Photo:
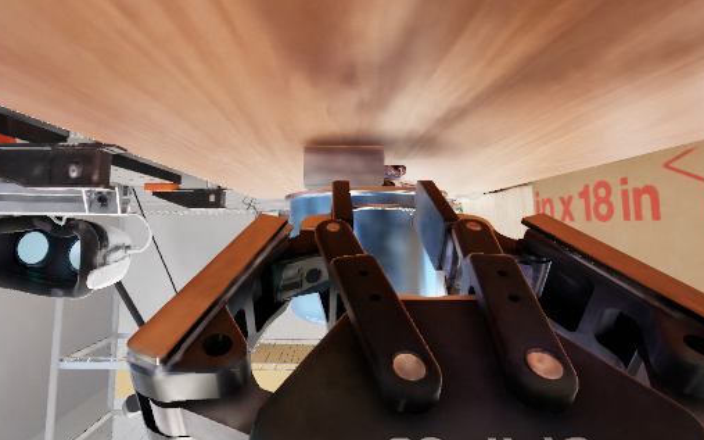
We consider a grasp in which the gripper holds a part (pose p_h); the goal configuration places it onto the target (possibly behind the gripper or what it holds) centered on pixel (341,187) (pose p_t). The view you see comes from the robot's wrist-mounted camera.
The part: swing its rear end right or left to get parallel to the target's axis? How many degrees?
left, 1°
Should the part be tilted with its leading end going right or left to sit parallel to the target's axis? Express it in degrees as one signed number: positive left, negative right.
-1
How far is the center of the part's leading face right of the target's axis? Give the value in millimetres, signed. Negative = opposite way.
+13.6
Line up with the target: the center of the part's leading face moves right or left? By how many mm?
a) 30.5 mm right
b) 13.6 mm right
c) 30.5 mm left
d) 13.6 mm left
d
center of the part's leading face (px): [363, 195]
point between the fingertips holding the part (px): [379, 199]
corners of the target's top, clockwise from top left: [302, 184], [384, 185], [375, 190], [303, 190]
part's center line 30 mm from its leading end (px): [365, 245]
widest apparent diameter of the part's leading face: 163 px
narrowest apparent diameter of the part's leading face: 16 px
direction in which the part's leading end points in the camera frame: [-0.01, -0.99, 0.12]
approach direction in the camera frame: [0.00, -0.99, 0.11]
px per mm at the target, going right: 1.6
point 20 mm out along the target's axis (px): [341, 220]
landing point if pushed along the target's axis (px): [363, 187]
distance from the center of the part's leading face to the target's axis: 13.8 mm
